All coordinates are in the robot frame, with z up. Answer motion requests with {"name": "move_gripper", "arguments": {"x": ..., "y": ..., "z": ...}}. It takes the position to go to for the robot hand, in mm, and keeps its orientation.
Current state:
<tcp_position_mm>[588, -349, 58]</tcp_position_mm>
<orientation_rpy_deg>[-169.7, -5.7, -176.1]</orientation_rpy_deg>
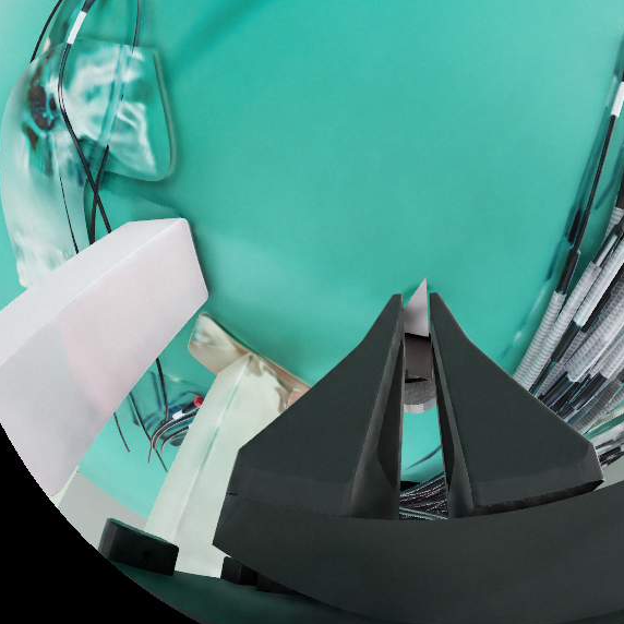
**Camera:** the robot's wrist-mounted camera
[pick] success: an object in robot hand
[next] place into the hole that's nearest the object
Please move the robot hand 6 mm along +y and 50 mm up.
{"name": "move_gripper", "arguments": {"x": 588, "y": -343, "z": 108}}
